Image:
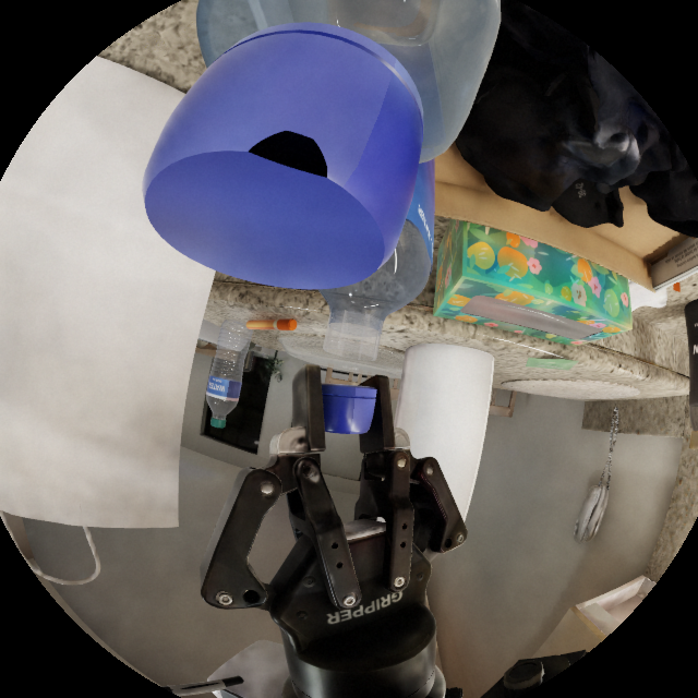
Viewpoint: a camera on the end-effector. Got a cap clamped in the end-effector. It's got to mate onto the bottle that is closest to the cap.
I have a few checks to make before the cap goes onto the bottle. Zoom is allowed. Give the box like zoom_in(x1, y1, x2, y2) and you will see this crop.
zoom_in(280, 290, 430, 440)
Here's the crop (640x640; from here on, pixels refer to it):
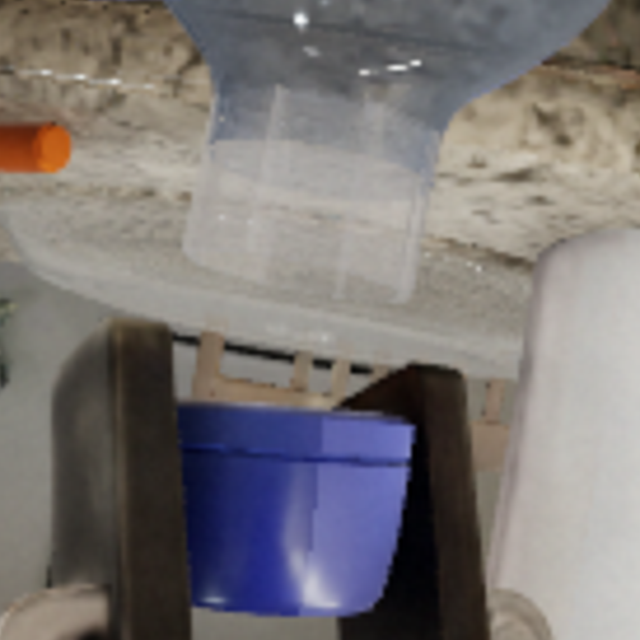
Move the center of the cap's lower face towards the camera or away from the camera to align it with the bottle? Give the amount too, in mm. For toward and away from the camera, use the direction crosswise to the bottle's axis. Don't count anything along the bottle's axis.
Unclear from this view: somewhere between 12 mm towards and 4 mm away. A closer look or another angle would help.
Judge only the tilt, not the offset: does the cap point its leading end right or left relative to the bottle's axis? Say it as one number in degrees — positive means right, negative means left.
-7
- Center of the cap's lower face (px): (273,408)
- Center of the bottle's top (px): (298,276)
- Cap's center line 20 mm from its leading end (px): (260,584)
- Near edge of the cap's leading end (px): (274,404)
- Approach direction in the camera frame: [0.19, -0.97, 0.15]
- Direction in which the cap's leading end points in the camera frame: [0.07, -0.98, 0.17]
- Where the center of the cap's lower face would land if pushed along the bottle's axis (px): (297,285)
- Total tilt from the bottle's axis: 7 degrees
